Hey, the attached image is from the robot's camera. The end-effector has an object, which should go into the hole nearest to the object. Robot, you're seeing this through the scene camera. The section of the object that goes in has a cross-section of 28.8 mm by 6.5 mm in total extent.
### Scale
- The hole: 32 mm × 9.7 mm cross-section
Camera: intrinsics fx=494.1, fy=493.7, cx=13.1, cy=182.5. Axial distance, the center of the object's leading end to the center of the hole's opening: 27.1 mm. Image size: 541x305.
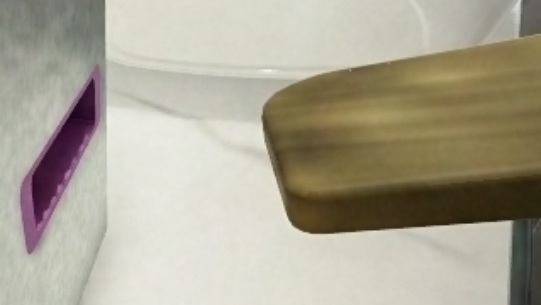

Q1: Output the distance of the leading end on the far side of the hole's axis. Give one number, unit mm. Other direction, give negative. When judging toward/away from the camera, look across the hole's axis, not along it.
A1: -0.5
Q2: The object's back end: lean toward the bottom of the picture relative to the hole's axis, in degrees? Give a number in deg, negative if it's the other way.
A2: -14
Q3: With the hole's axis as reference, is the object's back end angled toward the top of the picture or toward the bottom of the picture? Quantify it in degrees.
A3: up, 14 degrees
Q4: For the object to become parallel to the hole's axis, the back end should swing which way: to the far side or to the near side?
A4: far side
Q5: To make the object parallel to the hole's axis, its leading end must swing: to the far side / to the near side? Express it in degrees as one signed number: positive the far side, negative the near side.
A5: -6
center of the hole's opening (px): (69, 146)
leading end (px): (264, 149)
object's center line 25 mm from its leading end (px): (518, 118)
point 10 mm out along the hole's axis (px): (133, 153)
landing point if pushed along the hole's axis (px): (69, 131)
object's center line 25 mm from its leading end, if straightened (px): (504, 171)
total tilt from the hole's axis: 15 degrees
